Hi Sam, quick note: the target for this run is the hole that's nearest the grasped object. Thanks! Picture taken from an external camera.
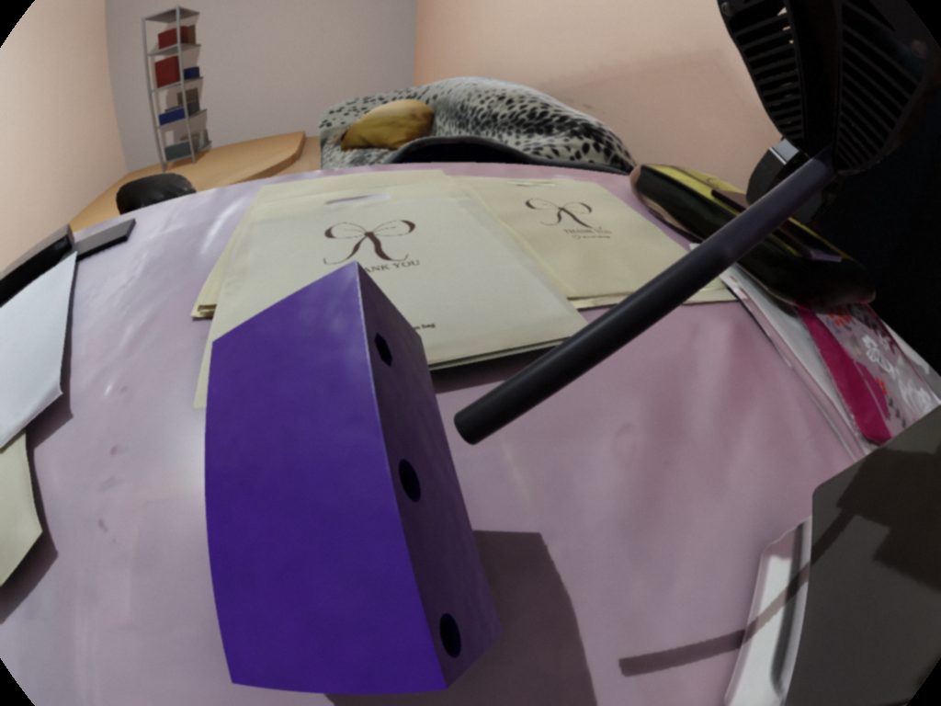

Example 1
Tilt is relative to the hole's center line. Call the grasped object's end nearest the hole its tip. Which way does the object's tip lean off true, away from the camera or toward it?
Away
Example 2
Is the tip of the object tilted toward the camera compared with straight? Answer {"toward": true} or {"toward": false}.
{"toward": false}
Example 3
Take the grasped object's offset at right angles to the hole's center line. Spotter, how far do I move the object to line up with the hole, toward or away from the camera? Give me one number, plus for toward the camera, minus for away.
+5.9 mm
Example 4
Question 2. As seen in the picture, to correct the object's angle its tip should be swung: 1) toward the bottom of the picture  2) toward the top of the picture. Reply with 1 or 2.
2
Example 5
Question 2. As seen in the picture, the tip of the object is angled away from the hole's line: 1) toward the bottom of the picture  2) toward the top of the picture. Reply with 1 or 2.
1
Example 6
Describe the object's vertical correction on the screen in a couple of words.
Move it down
